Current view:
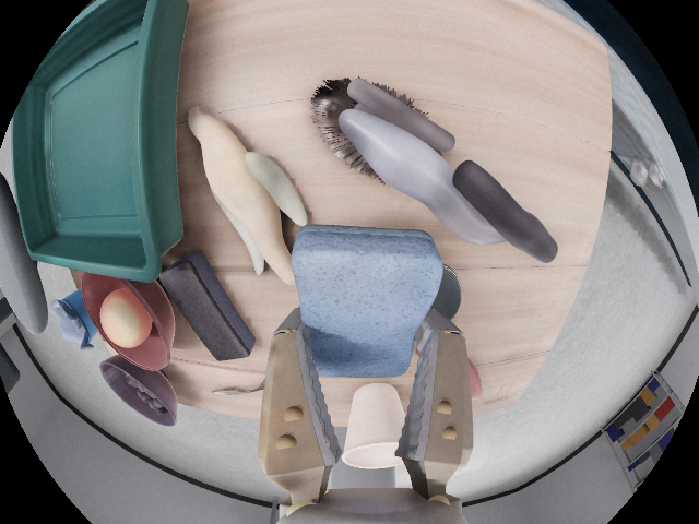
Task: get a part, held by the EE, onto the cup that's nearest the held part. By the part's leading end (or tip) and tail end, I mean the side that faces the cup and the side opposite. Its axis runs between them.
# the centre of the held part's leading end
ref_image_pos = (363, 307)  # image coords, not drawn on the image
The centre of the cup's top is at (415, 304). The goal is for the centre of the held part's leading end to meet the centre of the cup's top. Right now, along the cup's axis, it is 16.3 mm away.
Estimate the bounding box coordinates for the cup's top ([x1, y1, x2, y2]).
[365, 259, 462, 341]
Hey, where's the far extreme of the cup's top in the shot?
(421, 340)
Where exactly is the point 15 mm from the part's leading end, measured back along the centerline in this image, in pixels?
(363, 329)
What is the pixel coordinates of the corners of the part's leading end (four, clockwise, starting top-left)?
(292, 223), (439, 224), (403, 354), (317, 354)
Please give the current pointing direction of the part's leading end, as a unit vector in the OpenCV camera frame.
[0.01, -0.65, 0.76]
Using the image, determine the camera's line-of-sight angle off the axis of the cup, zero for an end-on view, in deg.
38
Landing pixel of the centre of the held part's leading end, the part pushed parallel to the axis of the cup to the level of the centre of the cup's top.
(362, 292)
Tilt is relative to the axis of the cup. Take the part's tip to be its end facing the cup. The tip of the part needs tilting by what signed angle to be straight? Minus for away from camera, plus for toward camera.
-14°
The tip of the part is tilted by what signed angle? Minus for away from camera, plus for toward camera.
+14°
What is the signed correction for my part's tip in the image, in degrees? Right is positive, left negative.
-4°
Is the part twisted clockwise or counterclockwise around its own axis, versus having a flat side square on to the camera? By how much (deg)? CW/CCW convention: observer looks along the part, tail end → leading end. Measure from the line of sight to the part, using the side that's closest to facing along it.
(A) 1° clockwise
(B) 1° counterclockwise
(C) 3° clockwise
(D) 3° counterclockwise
C
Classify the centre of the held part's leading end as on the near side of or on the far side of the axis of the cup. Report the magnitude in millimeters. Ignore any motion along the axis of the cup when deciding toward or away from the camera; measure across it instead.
19.0 mm to the near side
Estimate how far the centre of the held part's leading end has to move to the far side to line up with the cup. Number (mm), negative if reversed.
+19.0
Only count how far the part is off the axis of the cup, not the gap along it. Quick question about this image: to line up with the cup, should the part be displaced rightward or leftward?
It should be displaced rightward.
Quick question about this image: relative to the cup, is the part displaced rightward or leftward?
It's displaced leftward.
